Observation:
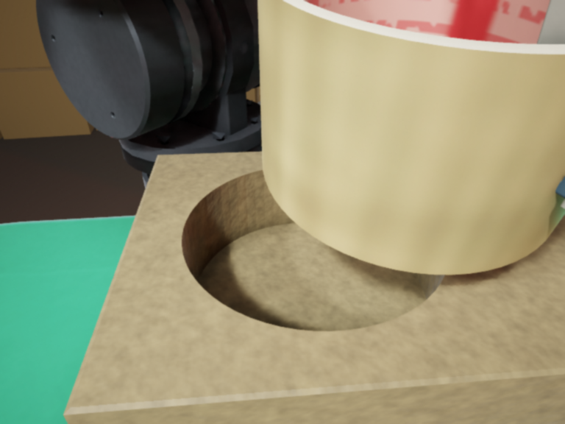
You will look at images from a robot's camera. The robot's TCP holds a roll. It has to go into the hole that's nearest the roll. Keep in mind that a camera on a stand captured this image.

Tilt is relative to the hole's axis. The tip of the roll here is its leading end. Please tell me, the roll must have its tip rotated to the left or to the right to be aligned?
To the right.
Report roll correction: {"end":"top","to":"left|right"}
{"end":"top","to":"left"}
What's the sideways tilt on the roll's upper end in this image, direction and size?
Right, 2°
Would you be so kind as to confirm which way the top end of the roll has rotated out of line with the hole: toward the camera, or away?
Toward
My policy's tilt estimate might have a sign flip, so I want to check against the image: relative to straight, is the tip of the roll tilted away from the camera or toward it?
The tip is tilted away from the camera.
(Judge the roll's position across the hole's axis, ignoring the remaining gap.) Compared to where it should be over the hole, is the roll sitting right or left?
right
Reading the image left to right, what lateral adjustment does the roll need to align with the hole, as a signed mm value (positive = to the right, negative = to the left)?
-24.3 mm
